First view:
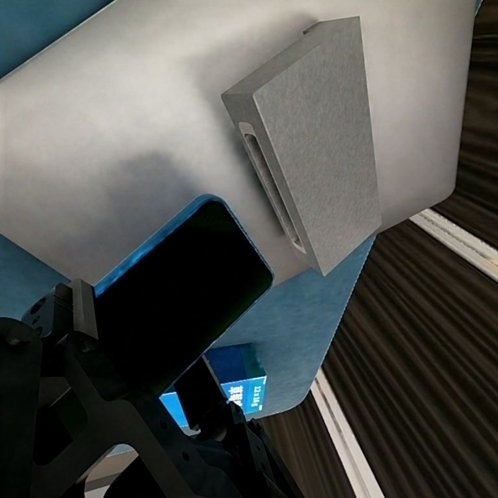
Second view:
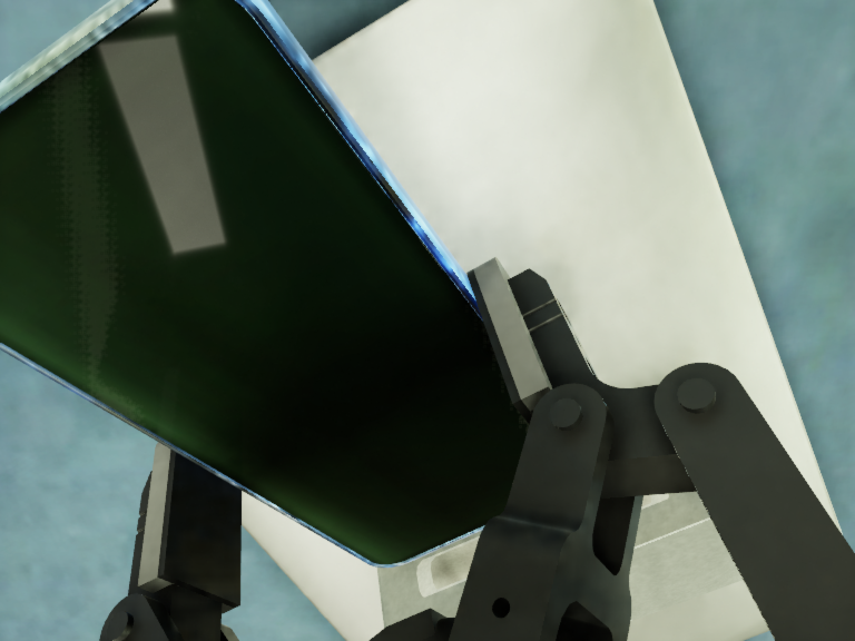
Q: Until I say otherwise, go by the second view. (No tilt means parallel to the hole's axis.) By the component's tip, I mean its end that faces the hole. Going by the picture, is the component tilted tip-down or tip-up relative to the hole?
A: tip-up

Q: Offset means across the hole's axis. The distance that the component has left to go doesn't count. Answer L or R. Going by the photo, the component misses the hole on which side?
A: L

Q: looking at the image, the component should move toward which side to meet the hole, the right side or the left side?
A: the right side

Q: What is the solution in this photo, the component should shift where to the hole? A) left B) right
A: B

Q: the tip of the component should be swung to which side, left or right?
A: left

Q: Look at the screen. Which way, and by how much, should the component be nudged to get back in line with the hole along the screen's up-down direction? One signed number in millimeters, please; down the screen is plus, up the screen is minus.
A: -3.6 mm

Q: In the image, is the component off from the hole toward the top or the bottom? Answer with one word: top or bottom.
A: bottom

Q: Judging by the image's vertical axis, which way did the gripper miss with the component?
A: Down
